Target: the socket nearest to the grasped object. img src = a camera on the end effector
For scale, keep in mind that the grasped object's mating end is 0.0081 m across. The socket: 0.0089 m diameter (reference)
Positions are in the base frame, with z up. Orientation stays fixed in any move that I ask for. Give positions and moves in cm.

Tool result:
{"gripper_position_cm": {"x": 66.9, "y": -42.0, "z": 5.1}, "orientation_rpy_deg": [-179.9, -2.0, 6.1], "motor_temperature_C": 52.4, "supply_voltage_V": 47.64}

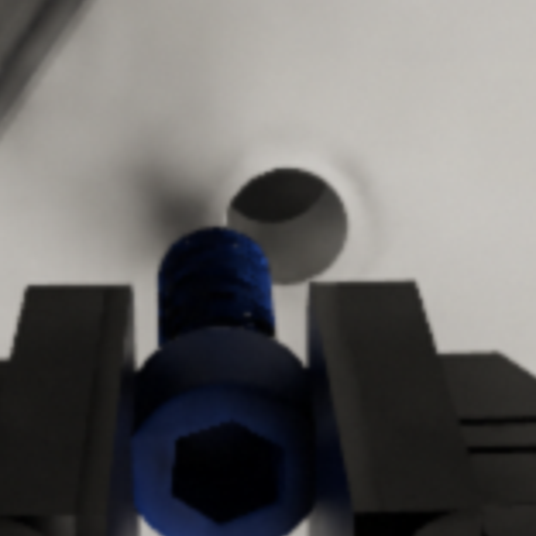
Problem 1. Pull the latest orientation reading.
[-179.9, -2.0, 6.1]
